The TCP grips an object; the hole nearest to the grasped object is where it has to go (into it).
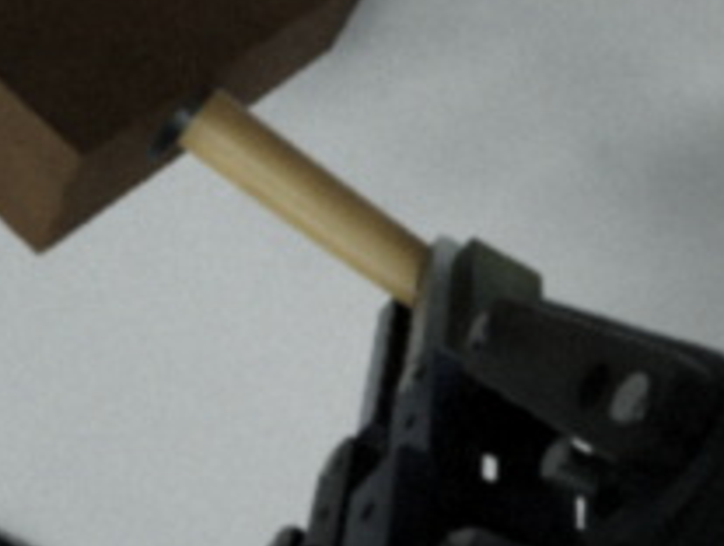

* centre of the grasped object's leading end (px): [200, 117]
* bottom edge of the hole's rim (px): [150, 158]
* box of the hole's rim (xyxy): [149, 101, 198, 158]
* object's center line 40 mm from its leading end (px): [375, 245]
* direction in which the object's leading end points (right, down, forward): [-0.81, -0.58, 0.08]
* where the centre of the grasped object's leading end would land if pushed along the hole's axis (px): [190, 109]

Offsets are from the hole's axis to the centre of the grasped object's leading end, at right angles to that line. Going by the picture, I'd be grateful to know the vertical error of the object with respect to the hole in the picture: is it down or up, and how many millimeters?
Up, 5.0 mm

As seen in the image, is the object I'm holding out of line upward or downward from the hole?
upward
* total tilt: 7°
